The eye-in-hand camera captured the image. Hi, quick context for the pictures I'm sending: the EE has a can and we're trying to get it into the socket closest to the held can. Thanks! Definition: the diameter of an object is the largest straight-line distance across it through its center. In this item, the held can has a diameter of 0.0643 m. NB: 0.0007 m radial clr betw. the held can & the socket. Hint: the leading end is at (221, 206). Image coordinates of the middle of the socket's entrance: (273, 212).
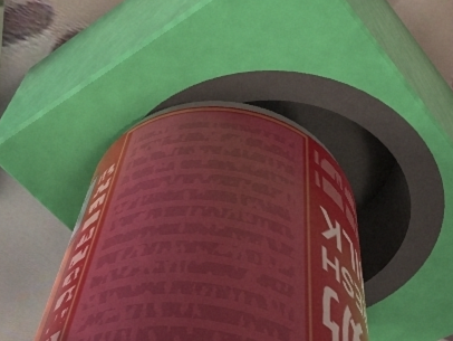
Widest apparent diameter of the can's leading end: 253 px
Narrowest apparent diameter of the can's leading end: 192 px
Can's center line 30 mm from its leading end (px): (210, 301)
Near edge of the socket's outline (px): (284, 100)
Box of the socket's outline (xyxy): [140, 101, 410, 305]
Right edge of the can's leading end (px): (349, 218)
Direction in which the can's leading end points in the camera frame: [0.10, -0.51, 0.85]
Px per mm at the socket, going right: 4.1
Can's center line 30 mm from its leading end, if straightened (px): (210, 301)
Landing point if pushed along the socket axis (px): (222, 205)
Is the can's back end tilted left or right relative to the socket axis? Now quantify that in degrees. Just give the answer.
Left, 0.2°
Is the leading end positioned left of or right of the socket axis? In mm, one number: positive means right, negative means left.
-13
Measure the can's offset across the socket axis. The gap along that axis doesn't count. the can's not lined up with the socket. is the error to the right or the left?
to the left
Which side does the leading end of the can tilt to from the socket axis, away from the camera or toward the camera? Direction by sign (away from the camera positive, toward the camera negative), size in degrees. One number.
+0.5
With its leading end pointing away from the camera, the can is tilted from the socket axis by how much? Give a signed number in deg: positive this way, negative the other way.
+0.5
